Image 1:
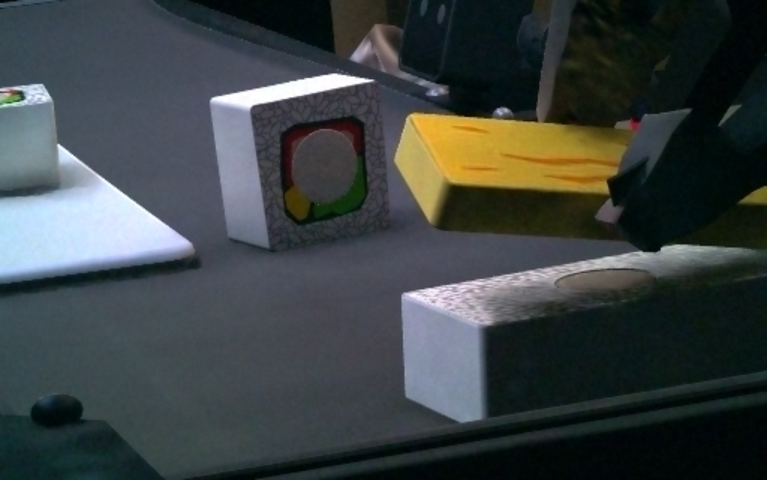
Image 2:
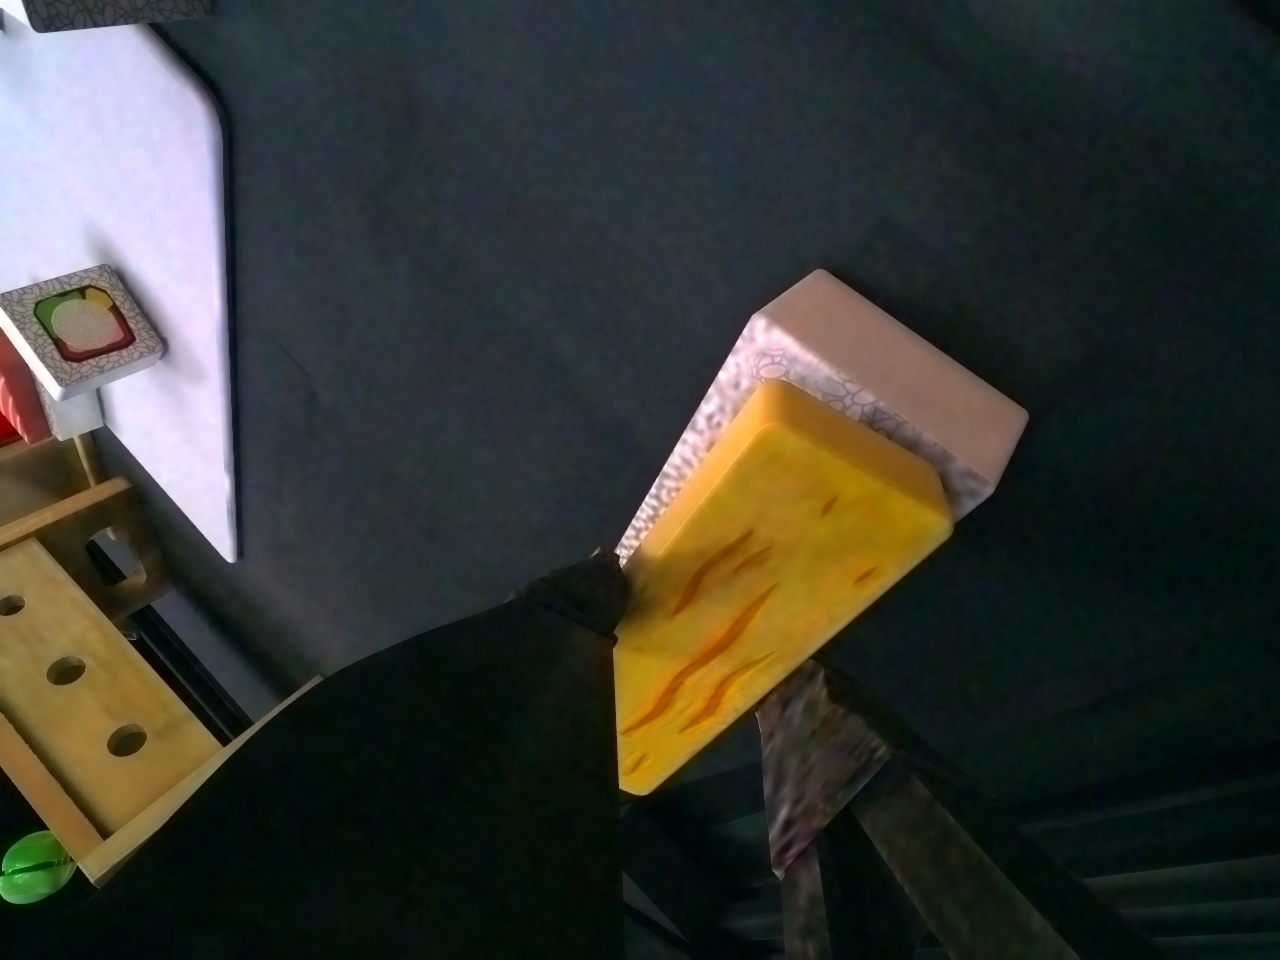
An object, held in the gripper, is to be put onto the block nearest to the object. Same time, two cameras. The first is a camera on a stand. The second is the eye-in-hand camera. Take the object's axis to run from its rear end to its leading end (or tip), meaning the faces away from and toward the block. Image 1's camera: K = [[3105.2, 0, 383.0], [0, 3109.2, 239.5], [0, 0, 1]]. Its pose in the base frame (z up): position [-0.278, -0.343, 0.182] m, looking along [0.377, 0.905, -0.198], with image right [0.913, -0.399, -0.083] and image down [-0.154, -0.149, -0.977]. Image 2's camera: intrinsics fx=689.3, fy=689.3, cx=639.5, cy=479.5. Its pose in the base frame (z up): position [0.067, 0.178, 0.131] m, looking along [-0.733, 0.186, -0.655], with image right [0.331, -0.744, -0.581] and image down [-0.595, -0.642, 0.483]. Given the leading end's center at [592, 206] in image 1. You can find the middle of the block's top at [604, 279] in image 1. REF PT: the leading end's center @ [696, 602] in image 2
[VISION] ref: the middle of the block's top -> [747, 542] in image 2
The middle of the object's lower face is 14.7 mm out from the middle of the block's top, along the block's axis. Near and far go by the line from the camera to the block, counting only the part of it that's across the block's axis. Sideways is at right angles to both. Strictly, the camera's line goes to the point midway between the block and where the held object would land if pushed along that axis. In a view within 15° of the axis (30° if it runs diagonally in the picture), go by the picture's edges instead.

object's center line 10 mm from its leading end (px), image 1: [607, 161]
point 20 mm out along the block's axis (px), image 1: [596, 177]
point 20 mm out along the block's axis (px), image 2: [680, 618]
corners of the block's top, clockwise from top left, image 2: [755, 300], [1002, 490], [741, 703], [598, 573]
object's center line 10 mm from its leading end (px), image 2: [690, 656]
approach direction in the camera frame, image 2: [0.58, -0.48, 0.65]
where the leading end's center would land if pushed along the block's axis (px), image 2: [744, 548]
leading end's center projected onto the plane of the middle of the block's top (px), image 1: [597, 281]

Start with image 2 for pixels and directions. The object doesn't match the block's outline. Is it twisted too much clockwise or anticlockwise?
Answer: clockwise

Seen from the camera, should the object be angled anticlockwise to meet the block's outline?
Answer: Yes

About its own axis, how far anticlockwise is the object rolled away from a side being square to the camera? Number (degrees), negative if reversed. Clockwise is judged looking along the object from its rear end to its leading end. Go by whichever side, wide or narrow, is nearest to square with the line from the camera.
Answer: -26

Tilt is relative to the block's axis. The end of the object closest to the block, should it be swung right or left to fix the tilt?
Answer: It should be swung right.

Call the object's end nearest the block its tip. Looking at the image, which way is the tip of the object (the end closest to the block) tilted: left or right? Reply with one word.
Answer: left

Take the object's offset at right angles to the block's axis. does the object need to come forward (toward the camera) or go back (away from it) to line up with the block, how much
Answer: forward, 1.6 mm
